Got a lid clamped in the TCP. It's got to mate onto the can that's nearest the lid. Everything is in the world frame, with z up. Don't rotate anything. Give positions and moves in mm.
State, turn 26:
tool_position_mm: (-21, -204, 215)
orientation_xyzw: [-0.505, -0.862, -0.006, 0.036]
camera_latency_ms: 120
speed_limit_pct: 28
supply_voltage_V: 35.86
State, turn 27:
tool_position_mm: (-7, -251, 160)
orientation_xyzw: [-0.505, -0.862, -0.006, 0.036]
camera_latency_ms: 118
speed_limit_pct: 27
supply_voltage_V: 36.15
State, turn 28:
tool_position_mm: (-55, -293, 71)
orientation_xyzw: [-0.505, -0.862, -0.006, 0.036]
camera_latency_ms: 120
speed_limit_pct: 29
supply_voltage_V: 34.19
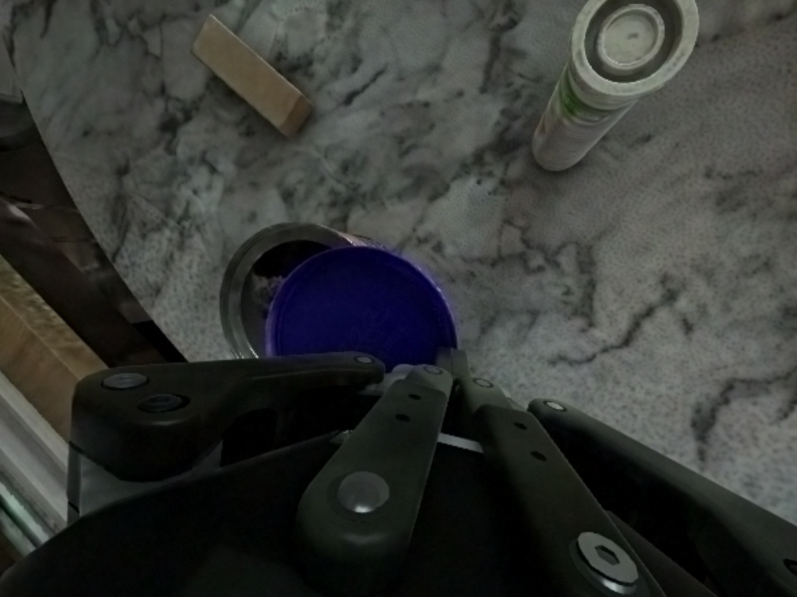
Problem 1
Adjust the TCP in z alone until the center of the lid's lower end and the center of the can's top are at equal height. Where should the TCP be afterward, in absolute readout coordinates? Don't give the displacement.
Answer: (-55, -293, 69)
